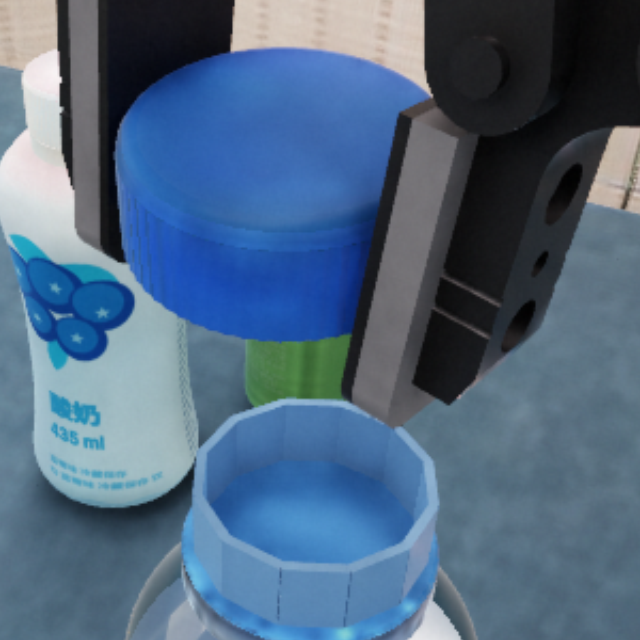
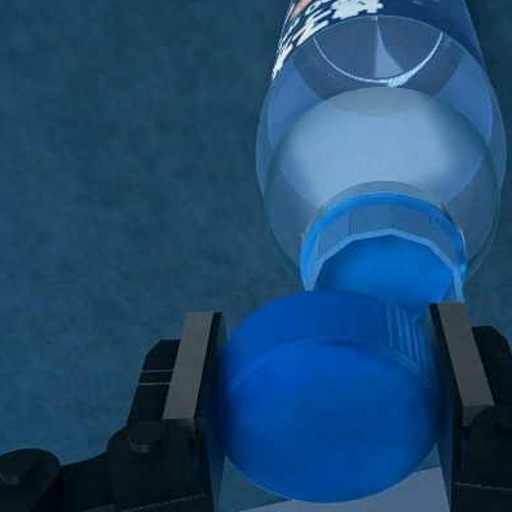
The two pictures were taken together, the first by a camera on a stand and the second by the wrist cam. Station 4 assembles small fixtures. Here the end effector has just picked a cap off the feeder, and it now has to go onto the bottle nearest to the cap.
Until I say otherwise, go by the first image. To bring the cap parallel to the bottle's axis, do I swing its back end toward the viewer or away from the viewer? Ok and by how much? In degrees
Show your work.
If it were straight, the cap would be seen about 58° from end-on
It's seen about 52° from end-on
Its back end leans 58 - 52 = 6° toward the viewer, so its leading end points away from the viewer
Answer: away, 6°

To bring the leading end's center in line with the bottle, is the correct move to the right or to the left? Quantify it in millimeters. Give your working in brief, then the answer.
Leading end at [282, 233], bottle at [314, 477]
Gap along the axis ≈ 32.5 mm
Pushed straight on, it lands at [272, 425]
Its miss has a component of 45.4 px to the left
Scale that way ≈ 7.01 px/mm
Offset = 45.4 / 7.01 = 6.5 mm
Answer: right, 6.5 mm

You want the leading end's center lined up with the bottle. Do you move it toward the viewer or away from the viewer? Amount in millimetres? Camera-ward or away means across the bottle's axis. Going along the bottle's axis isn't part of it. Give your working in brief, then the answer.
The first image: leading end at [282, 233], bottle at [314, 477]
The second image: leading end at [327, 373], bottle at [384, 298]
Let g be the gap along the axis, d the offset away from the first image's camera, and s the offset to the right in the first image
s ≈ -6.5 mm
In the first image it looks 30.1 mm out along the axis: 0.71 g + 0.71 d + 0.02 s = 30.1
In the second image it looks 13.6 mm out along the axis: 0.54 g - 0.69 d - 0.49 s = 13.6
Solving: g = 32.4 mm, d = 10.2 mm
Answer: toward, 10.2 mm

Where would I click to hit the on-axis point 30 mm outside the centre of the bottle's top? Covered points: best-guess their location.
[330, 300]

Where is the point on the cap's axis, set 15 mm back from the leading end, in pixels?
[286, 128]

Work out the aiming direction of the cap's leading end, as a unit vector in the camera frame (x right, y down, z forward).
[0.02, 0.67, 0.74]

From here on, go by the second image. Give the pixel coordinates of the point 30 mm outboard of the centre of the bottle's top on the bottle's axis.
[388, 382]

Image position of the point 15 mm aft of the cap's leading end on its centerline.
[330, 430]

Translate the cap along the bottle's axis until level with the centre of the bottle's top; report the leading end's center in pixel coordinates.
[331, 282]

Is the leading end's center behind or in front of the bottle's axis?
in front

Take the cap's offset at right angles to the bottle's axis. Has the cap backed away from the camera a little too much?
No
